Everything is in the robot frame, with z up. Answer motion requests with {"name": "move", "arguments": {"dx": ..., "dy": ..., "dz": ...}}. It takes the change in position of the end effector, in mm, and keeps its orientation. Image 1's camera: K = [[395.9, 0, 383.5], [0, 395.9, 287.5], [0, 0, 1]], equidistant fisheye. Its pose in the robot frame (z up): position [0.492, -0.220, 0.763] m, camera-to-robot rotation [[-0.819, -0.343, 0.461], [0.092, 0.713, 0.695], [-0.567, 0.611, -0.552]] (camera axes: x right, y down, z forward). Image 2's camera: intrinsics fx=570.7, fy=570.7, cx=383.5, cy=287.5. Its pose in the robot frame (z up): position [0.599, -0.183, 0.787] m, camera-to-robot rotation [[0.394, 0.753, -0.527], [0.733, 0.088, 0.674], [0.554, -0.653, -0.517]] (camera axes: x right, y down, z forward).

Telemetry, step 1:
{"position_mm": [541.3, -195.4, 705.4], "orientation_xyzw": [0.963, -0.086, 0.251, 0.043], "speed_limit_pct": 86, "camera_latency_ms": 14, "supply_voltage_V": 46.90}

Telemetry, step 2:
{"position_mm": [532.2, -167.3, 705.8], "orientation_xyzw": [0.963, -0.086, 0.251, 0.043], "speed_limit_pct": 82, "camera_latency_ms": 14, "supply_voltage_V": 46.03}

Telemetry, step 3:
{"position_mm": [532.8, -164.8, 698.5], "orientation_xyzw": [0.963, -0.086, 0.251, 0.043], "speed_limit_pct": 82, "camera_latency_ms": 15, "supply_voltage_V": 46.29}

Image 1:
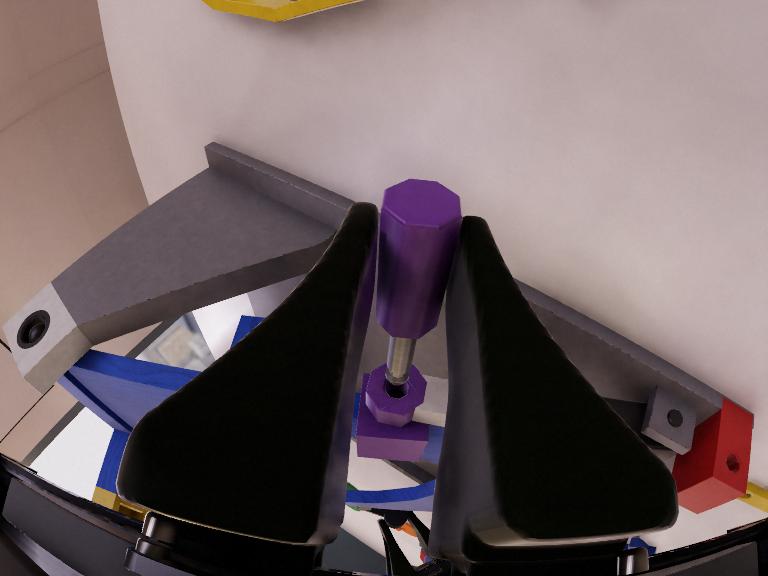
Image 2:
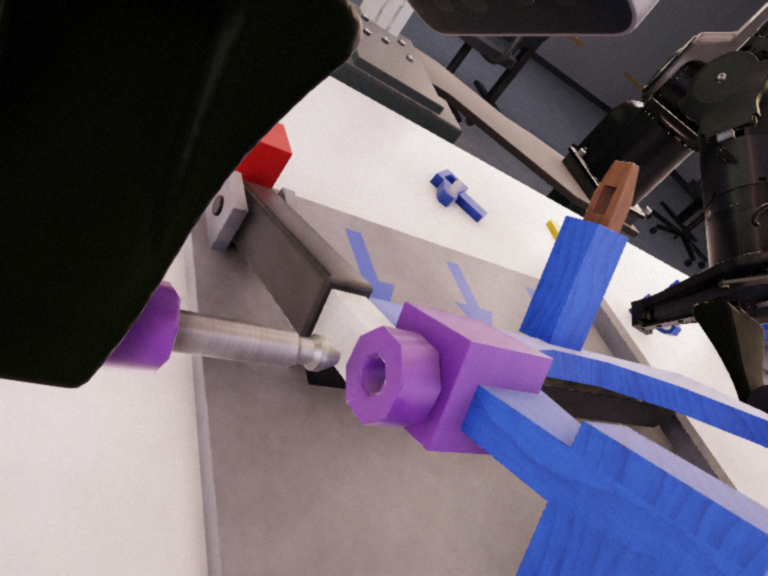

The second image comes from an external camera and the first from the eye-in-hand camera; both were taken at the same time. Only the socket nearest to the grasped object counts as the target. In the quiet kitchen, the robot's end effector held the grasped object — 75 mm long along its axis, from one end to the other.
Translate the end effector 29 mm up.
{"name": "move", "arguments": {"dx": 0.0, "dy": 0.0, "dz": 29.0}}
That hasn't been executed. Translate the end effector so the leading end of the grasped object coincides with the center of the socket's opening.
{"name": "move", "arguments": {"dx": 2.8, "dy": 11.6, "dz": -3.3}}
